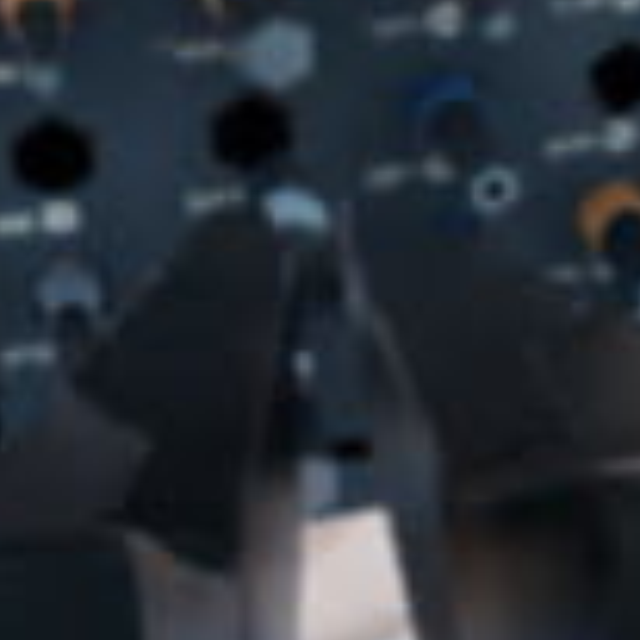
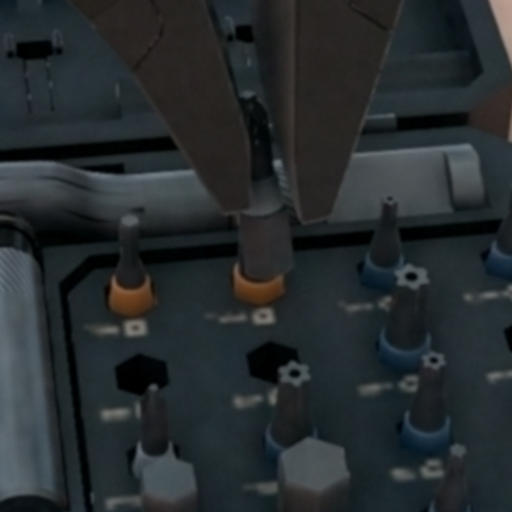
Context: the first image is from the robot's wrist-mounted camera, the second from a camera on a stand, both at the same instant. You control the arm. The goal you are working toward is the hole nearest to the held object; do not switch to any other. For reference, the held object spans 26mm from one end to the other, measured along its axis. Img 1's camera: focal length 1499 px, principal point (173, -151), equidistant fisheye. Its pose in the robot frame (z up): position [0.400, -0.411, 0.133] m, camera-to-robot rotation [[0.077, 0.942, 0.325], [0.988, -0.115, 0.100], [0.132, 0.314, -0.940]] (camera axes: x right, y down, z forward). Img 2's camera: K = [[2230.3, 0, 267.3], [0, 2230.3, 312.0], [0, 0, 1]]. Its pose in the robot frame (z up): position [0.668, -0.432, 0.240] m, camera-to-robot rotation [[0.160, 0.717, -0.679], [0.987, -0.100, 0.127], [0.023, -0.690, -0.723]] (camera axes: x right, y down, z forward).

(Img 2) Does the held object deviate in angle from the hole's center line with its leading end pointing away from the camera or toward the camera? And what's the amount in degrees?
Toward, 14 degrees
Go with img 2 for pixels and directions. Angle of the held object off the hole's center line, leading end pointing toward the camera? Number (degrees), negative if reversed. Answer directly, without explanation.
14
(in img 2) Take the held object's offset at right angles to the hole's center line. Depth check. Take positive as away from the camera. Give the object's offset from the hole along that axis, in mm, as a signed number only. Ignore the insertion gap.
+3
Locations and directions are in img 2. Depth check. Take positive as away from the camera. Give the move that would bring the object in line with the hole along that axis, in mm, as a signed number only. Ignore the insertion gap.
-3
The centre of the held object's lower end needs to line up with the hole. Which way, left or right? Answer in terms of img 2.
Right
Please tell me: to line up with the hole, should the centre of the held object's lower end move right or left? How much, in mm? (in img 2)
Right, 1 mm
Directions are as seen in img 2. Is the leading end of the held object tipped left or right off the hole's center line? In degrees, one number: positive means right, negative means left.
8
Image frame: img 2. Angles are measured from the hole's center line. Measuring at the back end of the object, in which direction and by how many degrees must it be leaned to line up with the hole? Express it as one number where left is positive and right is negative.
-8°
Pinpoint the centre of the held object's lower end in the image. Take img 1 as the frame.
(277, 192)
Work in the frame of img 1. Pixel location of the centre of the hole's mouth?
(252, 133)
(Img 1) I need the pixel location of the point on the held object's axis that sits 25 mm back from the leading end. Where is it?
(310, 306)
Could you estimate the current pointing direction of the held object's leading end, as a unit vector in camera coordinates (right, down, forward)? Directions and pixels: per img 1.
[-0.02, -0.07, 1.00]
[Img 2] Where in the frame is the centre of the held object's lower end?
(269, 267)
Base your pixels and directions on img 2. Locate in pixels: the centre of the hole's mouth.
(274, 362)
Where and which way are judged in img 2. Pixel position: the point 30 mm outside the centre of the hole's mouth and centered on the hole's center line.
(280, 201)
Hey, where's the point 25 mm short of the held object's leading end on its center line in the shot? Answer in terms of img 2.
(247, 98)
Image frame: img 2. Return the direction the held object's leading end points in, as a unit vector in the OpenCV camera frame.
[0.11, 0.84, 0.53]
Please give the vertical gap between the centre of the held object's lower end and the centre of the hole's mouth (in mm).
15 mm
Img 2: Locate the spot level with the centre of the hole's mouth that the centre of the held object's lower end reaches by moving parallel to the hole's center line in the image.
(266, 346)
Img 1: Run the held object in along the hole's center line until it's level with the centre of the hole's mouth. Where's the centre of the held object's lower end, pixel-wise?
(244, 103)
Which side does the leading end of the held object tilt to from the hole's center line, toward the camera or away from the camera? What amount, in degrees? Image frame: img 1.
Away, 16 degrees
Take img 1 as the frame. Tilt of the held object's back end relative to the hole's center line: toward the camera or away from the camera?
Toward
